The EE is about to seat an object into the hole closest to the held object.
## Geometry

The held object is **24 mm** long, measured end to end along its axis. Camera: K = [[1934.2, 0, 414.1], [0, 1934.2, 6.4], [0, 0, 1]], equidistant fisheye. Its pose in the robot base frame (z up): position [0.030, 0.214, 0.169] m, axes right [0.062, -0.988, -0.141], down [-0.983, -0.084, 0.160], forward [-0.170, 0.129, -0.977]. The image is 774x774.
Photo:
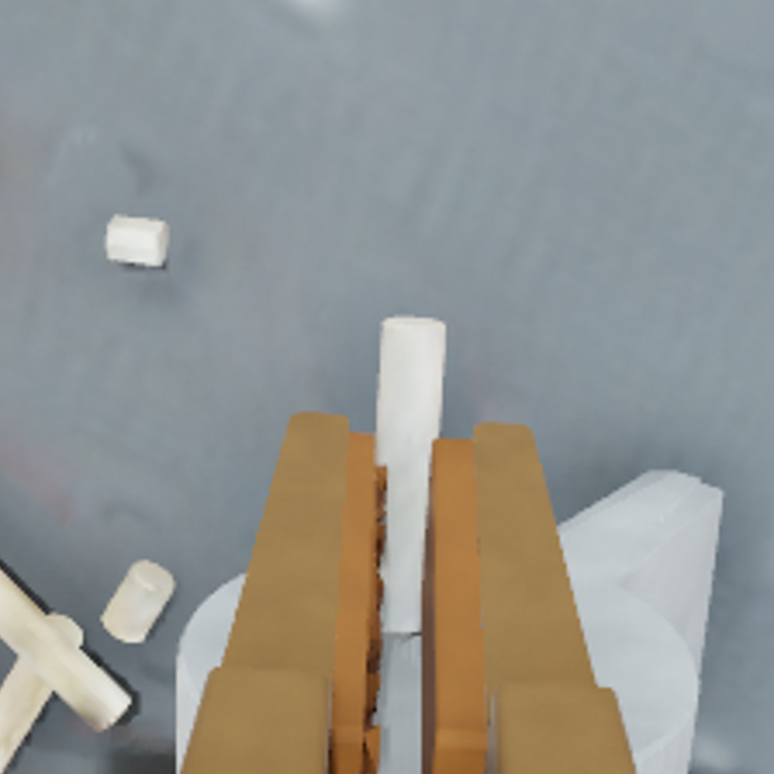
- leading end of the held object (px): (395, 625)
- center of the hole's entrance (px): (440, 652)
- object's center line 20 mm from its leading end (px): (411, 368)
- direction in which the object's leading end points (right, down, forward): [-0.06, 1.00, -0.02]
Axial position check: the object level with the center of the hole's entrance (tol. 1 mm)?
yes
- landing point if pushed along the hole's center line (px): (395, 635)
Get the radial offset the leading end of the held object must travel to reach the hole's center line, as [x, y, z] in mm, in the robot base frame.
[0.0, -3.7, 1.8]
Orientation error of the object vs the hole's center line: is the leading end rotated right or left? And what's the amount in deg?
0°
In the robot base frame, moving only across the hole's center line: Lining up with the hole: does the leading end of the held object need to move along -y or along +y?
-y
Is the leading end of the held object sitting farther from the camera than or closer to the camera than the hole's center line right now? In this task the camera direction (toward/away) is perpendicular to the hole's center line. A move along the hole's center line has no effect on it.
farther
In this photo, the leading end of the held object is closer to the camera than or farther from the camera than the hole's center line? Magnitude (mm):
farther, 2.2 mm
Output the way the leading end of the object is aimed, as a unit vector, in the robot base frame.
[-0.98, -0.03, 0.19]
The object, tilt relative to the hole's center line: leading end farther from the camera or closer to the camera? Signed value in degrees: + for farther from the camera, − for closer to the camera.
-11
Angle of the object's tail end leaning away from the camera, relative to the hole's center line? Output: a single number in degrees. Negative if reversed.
11
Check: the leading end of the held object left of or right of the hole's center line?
left
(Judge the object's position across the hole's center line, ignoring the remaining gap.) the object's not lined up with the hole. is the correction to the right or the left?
to the right
